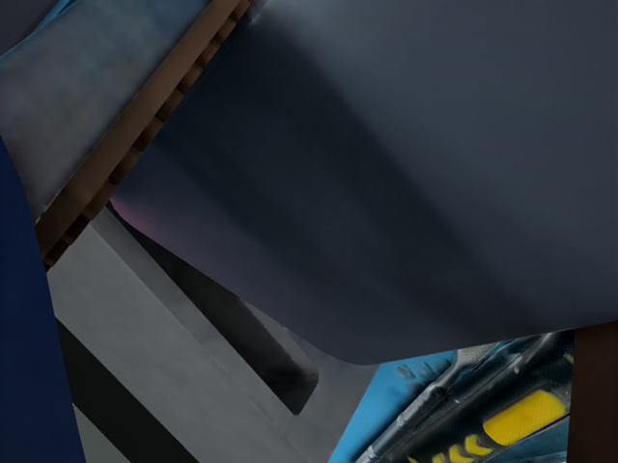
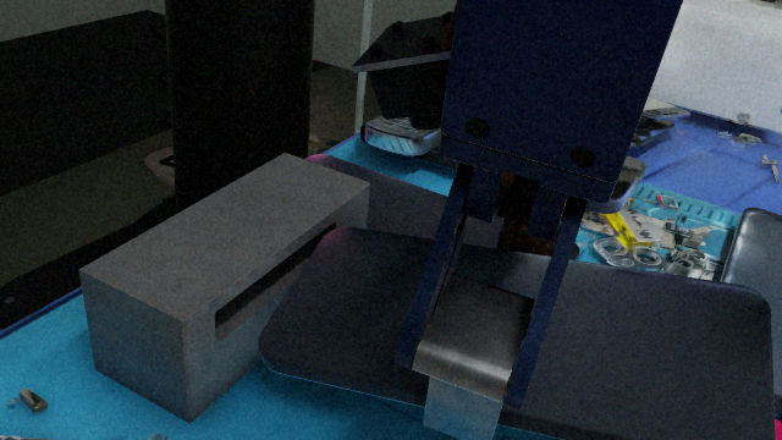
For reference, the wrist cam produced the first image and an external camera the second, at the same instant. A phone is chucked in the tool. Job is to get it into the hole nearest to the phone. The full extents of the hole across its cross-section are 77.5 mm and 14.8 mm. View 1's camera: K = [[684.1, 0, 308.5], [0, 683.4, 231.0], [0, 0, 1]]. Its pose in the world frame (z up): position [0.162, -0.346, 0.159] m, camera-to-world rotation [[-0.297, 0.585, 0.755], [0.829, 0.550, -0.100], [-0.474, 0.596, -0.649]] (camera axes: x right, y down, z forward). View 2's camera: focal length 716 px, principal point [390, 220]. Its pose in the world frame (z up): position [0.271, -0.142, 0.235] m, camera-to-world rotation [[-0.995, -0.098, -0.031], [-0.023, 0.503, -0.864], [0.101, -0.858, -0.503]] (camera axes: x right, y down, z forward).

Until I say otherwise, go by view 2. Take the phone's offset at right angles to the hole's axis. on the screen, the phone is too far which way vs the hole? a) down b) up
a

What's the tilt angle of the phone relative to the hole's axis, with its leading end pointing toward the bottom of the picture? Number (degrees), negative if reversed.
12

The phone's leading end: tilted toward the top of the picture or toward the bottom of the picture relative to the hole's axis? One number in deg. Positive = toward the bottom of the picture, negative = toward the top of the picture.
12

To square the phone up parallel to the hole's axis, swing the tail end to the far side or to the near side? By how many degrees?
0°

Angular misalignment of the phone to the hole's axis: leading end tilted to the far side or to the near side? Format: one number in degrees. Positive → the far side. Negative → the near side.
0

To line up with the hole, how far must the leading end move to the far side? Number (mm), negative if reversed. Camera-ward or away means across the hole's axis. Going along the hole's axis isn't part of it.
-1.2

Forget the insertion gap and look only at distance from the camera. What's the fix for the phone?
Move it toward the camera.

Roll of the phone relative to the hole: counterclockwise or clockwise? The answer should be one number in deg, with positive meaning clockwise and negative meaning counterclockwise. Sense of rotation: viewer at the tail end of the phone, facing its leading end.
-12
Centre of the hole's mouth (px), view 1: [214, 287]
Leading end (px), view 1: [240, 276]
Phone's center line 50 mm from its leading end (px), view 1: [353, 217]
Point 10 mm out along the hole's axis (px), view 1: [238, 278]
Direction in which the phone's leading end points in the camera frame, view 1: [-0.48, 0.27, 0.83]
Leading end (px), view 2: [294, 290]
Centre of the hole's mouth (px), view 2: [281, 277]
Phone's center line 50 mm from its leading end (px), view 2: [415, 312]
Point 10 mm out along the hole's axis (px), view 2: [302, 286]
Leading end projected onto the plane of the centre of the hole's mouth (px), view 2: [280, 283]
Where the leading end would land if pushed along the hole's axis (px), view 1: [223, 282]

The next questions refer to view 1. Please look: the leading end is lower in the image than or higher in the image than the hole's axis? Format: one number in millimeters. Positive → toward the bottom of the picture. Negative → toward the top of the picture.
-0.3
